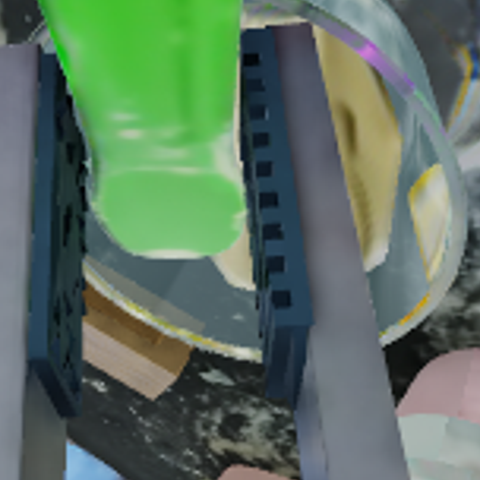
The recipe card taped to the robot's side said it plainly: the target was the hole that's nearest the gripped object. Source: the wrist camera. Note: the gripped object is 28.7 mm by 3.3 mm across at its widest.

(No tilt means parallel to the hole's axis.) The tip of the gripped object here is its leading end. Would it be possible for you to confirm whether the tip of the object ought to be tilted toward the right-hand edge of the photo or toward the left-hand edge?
It ought to be tilted toward the left-hand edge.

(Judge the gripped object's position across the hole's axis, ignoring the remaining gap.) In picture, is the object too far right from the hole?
Yes

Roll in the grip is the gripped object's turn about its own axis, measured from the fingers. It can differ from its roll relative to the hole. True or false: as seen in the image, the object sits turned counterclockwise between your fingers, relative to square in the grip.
False

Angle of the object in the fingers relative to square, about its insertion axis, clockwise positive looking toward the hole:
+3°

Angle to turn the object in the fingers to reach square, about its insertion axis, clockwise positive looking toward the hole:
-3°

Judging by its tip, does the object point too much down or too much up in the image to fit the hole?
up

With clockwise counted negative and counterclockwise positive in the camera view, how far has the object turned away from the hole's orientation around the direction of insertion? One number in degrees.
+30°

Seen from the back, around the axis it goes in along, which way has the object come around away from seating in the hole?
Counterclockwise
